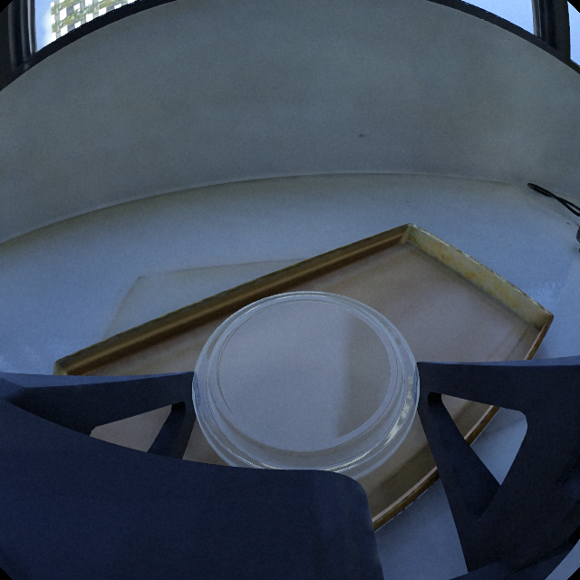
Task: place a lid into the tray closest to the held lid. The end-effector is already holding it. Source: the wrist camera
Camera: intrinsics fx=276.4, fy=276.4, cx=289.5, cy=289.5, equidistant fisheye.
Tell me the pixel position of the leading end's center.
(305, 376)

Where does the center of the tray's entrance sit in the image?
(327, 357)

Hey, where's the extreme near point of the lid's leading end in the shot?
(298, 491)

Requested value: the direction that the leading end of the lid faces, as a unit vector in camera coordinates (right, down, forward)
[0.05, 0.76, 0.65]

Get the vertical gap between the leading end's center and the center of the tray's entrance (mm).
8 mm

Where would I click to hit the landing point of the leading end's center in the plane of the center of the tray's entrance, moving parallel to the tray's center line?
(306, 386)

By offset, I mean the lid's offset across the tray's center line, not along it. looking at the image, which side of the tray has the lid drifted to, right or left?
left

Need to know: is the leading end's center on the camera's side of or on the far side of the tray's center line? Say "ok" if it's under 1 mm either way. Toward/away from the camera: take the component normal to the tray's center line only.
camera's side

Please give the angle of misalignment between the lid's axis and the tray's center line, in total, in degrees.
1°
